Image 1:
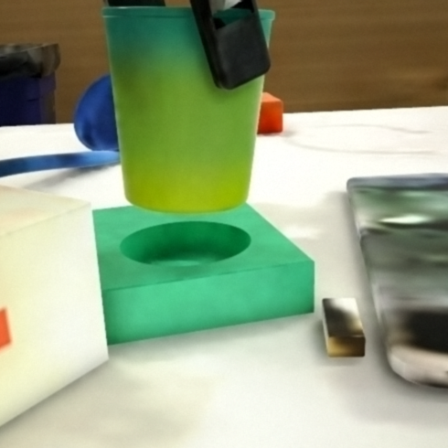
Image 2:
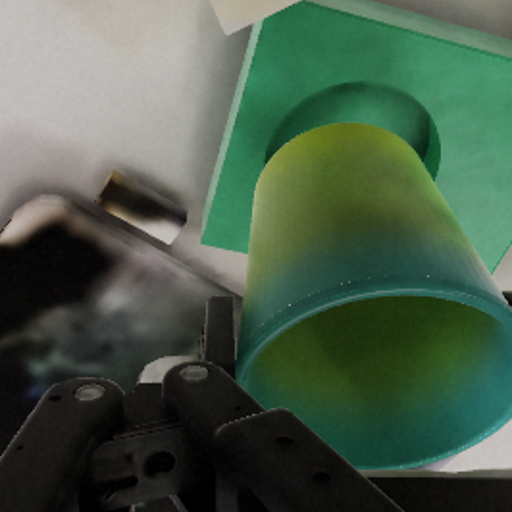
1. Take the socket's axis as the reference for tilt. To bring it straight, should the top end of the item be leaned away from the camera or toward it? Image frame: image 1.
Lean it 2.6 degrees toward the camera.
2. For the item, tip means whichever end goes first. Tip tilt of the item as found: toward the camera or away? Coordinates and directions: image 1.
As found, the tip is tilted 2.6° toward the camera.
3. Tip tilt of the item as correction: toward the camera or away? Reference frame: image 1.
As correction, the tip should be tilted 2.6° away from the camera.
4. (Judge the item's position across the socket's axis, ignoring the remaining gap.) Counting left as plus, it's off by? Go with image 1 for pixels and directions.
-1.6 mm
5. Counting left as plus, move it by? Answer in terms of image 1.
1.6 mm
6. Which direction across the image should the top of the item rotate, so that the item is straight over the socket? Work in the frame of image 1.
Left
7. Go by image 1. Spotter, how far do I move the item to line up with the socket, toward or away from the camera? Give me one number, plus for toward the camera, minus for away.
-7.0 mm
